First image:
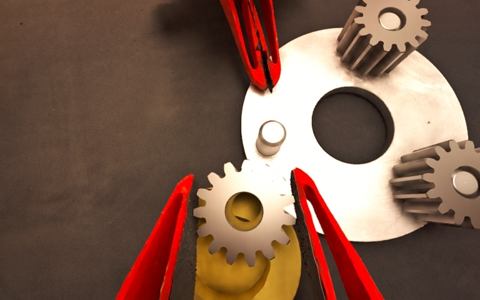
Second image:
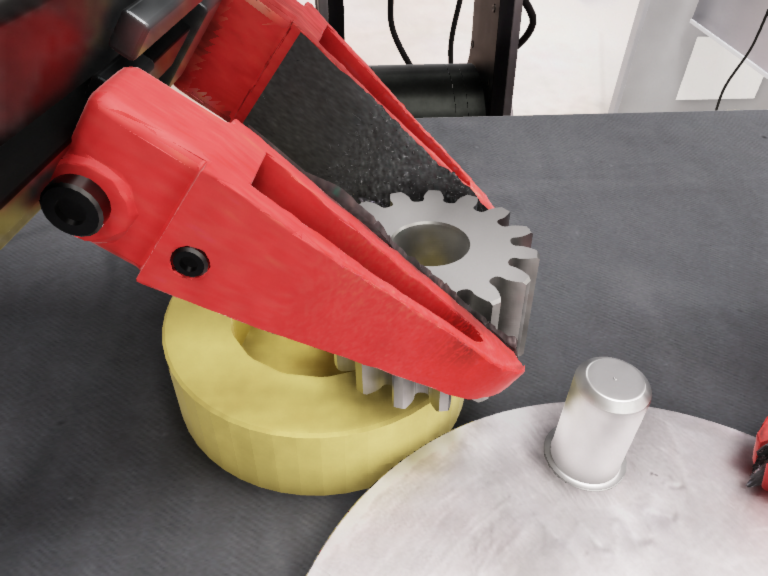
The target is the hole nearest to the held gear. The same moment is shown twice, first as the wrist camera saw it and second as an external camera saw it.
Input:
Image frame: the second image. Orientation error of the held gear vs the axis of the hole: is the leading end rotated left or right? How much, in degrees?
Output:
2.2 deg right

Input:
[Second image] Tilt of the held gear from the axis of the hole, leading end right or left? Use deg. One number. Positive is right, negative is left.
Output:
2.2

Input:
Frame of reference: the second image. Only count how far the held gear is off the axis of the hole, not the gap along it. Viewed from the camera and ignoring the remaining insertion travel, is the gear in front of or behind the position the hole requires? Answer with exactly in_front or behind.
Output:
in_front

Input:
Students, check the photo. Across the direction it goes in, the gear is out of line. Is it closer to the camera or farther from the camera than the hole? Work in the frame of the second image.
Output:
Closer

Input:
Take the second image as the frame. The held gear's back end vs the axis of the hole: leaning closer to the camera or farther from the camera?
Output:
Farther

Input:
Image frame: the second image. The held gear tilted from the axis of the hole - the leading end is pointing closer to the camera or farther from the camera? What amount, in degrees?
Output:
2.8 deg closer
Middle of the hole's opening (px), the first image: (227, 259)
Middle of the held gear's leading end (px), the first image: (246, 206)
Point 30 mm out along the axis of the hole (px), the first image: (221, 278)
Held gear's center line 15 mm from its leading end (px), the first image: (245, 209)
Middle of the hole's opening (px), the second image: (321, 308)
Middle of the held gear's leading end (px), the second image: (426, 339)
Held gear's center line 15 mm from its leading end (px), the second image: (428, 285)
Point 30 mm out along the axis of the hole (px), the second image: (316, 202)
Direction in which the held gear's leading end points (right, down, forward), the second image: [0.01, 0.79, 0.62]
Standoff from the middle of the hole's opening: 3.3 mm
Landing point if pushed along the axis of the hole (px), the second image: (425, 349)
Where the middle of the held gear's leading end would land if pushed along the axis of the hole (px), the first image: (246, 206)

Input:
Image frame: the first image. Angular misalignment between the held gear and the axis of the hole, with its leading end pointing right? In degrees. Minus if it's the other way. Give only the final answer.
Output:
2.5

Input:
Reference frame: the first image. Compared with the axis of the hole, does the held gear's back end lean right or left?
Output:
Left
